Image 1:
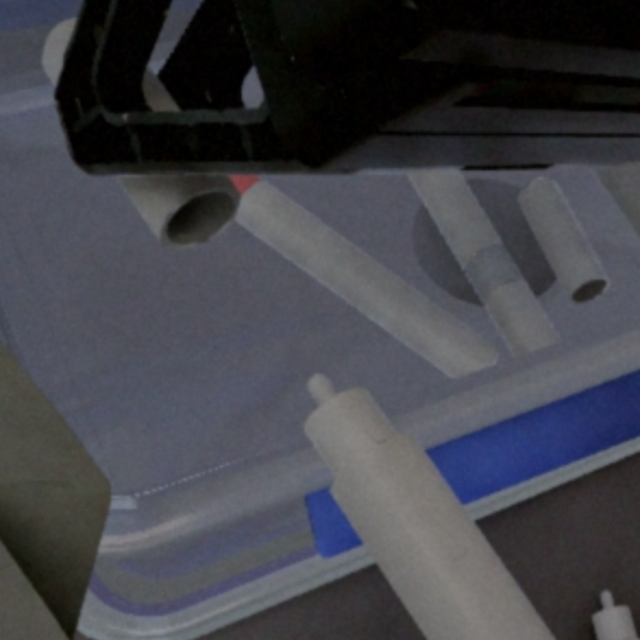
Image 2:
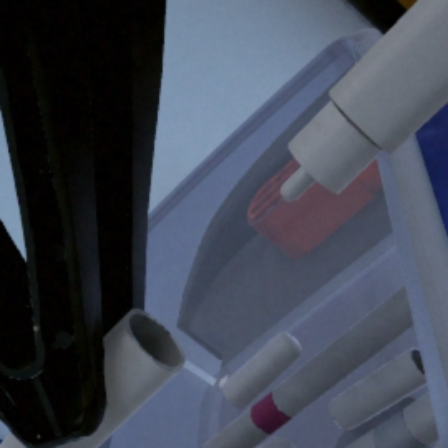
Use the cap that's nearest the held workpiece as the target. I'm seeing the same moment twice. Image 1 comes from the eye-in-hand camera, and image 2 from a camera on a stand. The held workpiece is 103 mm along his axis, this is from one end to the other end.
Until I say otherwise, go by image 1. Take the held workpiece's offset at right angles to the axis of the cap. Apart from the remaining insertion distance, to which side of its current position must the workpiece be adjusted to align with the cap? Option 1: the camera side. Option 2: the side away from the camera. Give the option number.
2
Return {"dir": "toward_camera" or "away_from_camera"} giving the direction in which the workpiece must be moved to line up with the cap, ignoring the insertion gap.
{"dir": "away_from_camera"}
